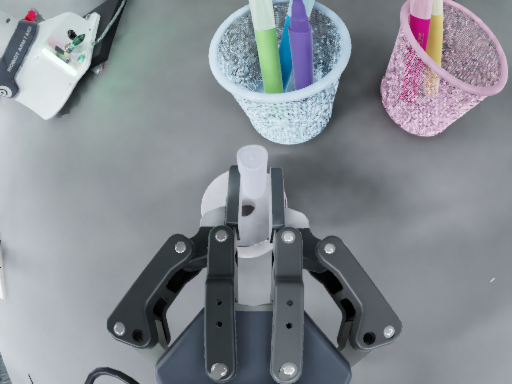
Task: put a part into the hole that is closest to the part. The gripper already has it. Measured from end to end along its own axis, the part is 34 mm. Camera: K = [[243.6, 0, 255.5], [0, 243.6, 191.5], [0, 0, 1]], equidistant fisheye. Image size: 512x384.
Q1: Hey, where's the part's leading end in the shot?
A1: (253, 187)
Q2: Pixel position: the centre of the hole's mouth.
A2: (243, 204)
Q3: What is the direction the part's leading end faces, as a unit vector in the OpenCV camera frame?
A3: [0.01, 0.43, 0.90]
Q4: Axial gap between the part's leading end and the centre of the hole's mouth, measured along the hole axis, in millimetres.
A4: 20.7 mm
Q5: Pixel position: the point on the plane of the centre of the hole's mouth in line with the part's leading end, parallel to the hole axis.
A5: (254, 201)
